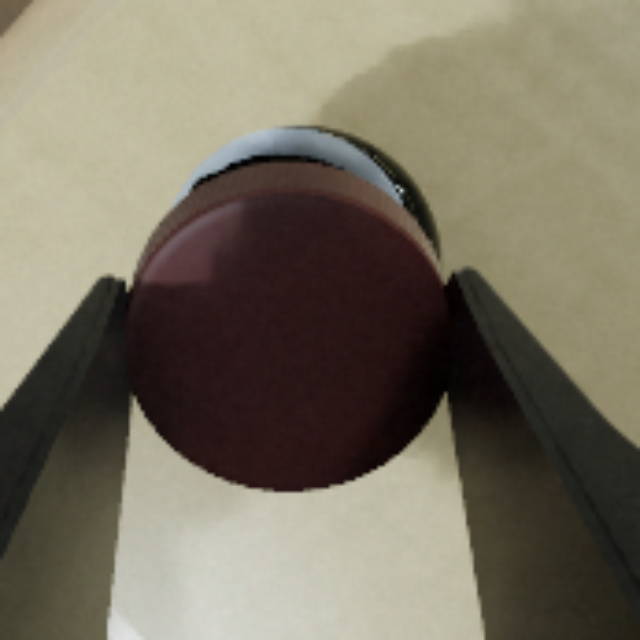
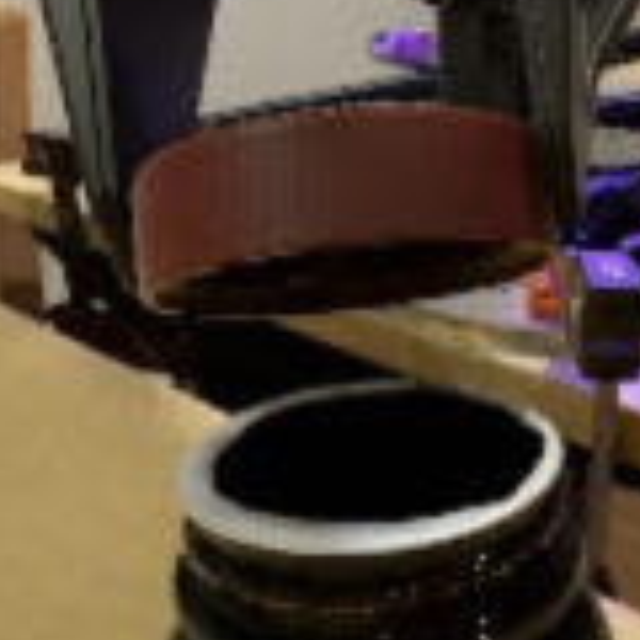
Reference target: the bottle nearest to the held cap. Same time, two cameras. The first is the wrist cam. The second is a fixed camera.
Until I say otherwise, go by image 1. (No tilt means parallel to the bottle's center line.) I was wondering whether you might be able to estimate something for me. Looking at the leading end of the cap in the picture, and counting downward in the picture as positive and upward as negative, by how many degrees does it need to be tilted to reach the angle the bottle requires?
+25°

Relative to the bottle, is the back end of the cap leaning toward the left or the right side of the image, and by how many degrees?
Toward the right side, 6 degrees

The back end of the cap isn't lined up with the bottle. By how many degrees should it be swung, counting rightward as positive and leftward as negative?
-6°

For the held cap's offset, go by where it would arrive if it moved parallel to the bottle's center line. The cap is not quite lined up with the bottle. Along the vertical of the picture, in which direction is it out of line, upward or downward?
Downward

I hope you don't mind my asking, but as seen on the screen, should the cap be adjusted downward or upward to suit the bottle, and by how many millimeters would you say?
Upward, 9.3 mm
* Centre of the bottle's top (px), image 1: (284, 251)
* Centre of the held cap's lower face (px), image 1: (286, 313)
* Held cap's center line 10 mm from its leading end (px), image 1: (287, 346)
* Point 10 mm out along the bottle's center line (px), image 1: (276, 244)
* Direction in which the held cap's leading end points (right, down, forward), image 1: [0.05, -0.36, 0.93]
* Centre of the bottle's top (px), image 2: (370, 450)
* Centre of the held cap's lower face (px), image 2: (354, 283)
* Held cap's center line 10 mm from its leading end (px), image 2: (342, 183)
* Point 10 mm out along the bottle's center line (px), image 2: (362, 351)
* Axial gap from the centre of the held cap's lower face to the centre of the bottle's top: 13.7 mm
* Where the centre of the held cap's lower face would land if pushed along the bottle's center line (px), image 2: (365, 411)
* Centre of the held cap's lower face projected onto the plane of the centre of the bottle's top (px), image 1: (296, 316)
